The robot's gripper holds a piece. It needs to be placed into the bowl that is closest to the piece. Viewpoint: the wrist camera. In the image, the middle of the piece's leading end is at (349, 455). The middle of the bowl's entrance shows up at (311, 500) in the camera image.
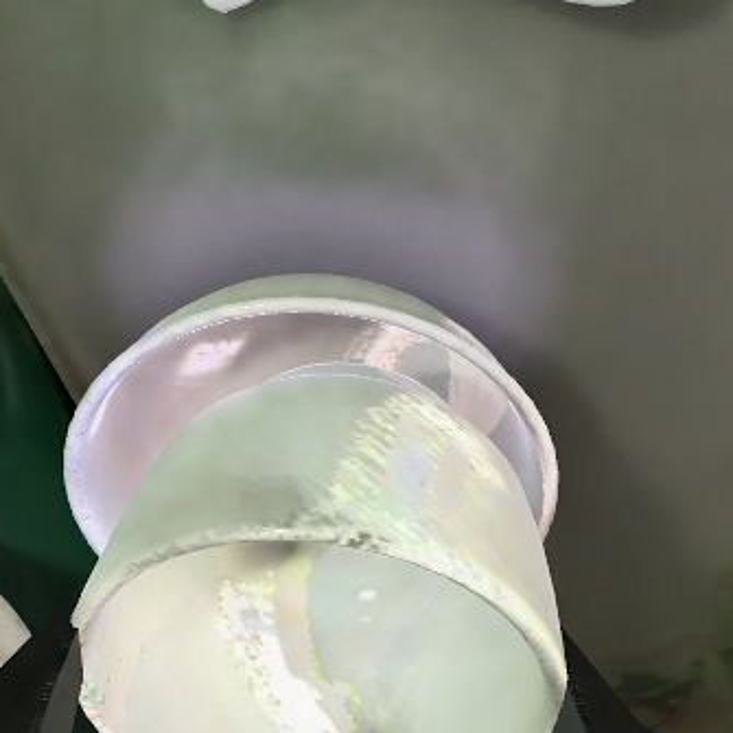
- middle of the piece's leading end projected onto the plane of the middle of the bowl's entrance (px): (350, 439)
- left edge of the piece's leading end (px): (226, 442)
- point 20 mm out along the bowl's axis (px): (305, 584)

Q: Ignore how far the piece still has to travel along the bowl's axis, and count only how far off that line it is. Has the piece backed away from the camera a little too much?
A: No

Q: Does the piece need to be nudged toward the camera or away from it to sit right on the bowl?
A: Away from it
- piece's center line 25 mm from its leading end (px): (333, 567)
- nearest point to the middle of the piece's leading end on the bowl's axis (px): (309, 516)
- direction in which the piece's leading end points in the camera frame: [0.09, -0.68, 0.73]

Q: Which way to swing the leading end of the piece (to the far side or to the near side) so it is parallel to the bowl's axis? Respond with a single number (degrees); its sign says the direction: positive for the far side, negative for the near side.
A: 1

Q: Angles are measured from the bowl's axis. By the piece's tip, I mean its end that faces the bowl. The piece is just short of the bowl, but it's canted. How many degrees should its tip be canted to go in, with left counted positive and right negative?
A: +4°

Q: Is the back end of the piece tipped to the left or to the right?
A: left
